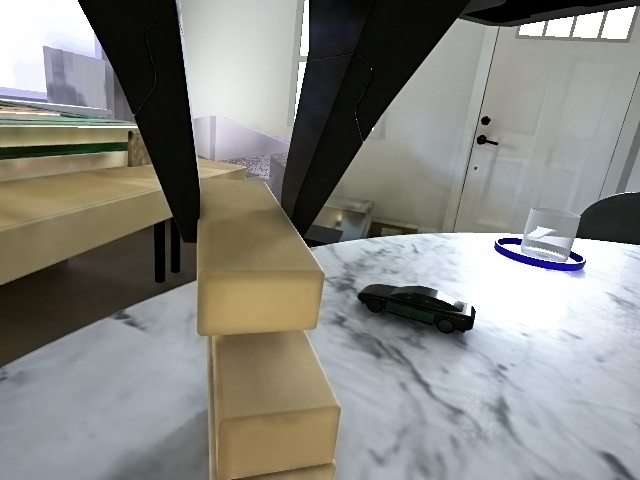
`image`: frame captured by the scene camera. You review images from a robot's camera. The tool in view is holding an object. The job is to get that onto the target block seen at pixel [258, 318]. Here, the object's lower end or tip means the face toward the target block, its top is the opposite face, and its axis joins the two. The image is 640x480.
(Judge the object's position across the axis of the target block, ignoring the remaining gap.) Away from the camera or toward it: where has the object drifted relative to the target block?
Away from it
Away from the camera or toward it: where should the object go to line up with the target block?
Toward it
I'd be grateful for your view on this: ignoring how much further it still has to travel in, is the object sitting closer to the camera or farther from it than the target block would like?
farther
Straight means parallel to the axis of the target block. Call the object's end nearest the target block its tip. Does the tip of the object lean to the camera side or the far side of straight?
It leans to the far side, by 4°.
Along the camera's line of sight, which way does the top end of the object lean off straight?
Toward the camera
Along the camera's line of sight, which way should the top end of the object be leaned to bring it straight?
Away from the camera
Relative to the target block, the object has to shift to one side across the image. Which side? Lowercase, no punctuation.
right
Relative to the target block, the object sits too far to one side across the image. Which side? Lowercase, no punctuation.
left
